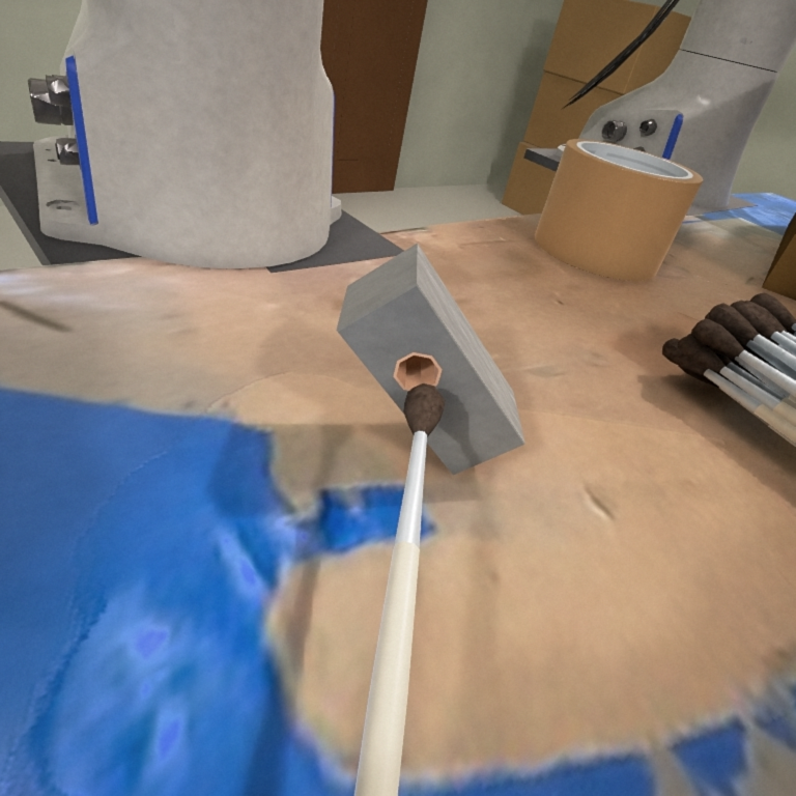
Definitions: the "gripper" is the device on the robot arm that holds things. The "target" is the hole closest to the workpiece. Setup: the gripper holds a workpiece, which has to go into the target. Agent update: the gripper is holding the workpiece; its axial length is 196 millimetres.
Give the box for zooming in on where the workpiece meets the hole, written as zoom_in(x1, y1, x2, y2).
zoom_in(340, 330, 500, 490)
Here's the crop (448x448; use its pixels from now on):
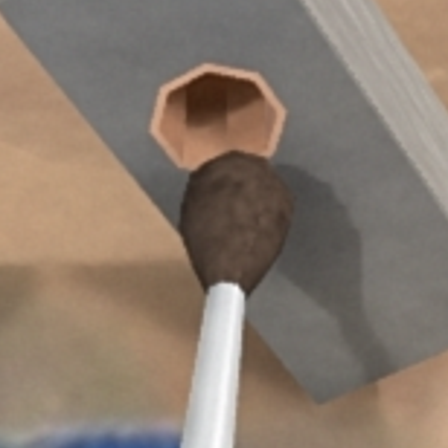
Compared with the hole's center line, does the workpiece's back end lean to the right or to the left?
left
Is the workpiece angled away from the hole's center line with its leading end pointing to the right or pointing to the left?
right
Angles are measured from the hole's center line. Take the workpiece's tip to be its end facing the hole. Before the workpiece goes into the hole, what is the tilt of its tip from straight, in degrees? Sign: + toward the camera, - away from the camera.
+3.2°
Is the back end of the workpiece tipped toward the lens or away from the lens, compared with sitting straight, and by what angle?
Away from the lens, 3.2°
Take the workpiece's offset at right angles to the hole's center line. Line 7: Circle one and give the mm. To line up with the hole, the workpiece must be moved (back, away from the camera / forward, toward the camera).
Forward, toward the camera, 1.8 mm
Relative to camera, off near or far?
Far
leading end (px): (241, 173)
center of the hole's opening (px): (217, 121)
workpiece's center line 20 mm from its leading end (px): (225, 296)
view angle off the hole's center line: 33.7°
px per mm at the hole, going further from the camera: 7.3
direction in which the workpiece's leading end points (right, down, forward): [0.12, -0.63, 0.76]
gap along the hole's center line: 7.6 mm
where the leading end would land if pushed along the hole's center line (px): (240, 134)
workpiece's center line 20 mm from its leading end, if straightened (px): (242, 288)
